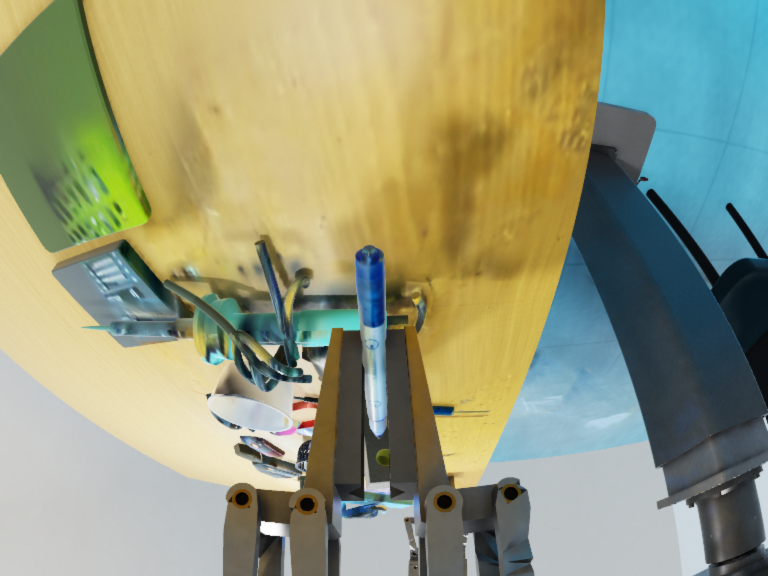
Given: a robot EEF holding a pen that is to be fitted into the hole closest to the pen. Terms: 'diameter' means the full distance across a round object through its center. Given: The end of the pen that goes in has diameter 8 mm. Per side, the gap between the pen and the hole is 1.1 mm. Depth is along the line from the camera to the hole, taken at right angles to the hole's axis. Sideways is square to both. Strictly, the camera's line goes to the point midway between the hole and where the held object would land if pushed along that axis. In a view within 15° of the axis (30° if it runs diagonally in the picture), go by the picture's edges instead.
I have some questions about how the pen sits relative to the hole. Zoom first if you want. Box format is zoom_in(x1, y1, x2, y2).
zoom_in(320, 410, 420, 510)
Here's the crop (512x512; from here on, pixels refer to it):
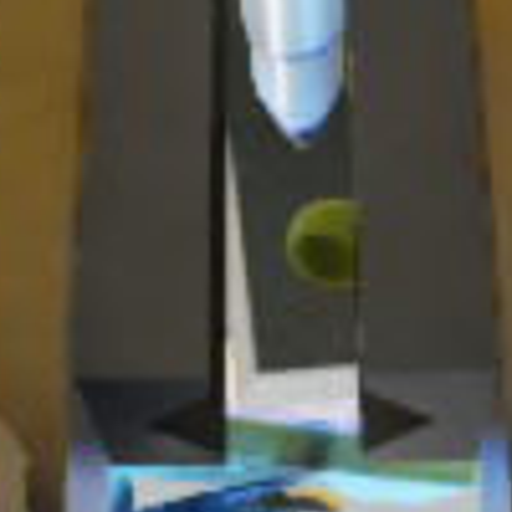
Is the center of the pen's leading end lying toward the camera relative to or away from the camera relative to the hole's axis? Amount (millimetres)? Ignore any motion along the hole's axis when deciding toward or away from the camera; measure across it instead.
Away, 3 mm
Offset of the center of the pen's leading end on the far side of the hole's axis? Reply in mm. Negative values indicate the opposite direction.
3
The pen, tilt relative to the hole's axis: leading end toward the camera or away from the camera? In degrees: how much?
Toward, 4.5°
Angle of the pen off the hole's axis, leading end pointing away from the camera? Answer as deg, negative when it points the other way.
-4.5
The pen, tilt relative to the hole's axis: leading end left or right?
Right
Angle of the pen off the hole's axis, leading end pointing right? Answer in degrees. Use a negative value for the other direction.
10.8
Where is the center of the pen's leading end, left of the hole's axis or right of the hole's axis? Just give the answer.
Left
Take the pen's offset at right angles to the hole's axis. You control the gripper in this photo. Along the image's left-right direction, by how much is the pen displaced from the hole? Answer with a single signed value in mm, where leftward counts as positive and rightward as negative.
+8 mm
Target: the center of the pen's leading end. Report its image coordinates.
(302, 145)
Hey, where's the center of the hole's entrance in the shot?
(333, 244)
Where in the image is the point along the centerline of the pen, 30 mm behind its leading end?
(294, 9)
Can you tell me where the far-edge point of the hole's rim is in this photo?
(350, 207)
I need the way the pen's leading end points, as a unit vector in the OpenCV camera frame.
[0.01, 0.77, 0.64]
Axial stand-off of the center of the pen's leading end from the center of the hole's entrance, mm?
20 mm
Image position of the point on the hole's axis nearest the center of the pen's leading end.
(358, 198)
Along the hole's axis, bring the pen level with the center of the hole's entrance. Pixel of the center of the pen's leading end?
(282, 194)
